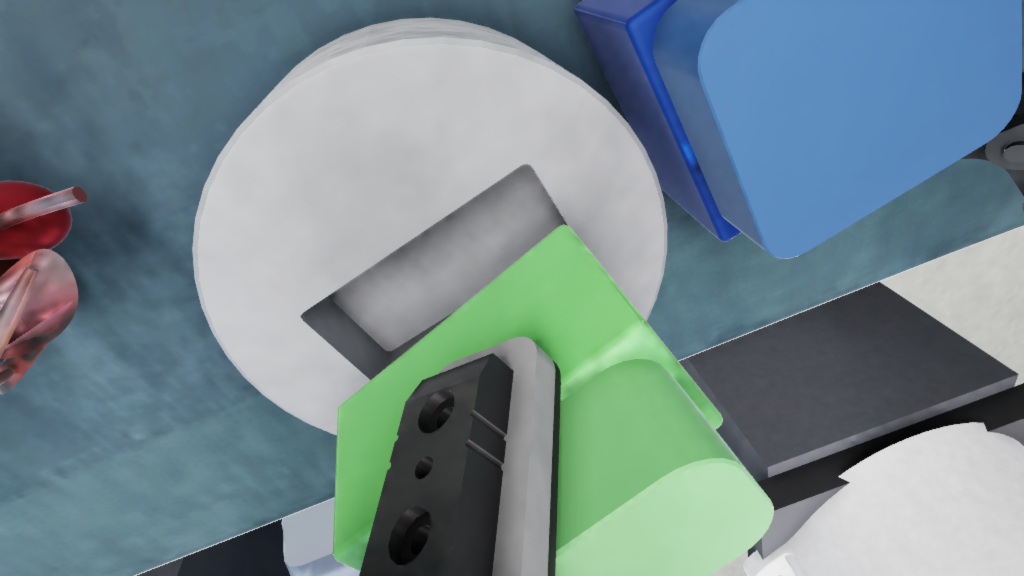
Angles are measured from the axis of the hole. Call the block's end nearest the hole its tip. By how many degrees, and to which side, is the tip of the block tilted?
4° to the left

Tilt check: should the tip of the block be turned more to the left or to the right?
right

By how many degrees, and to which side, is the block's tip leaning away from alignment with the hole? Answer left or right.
4 degrees, left

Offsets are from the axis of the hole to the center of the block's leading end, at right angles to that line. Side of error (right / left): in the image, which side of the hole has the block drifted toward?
Right

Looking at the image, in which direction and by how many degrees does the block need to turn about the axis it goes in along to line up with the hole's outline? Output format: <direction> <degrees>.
clockwise 5

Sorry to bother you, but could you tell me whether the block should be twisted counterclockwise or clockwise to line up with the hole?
Clockwise

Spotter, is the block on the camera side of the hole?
No
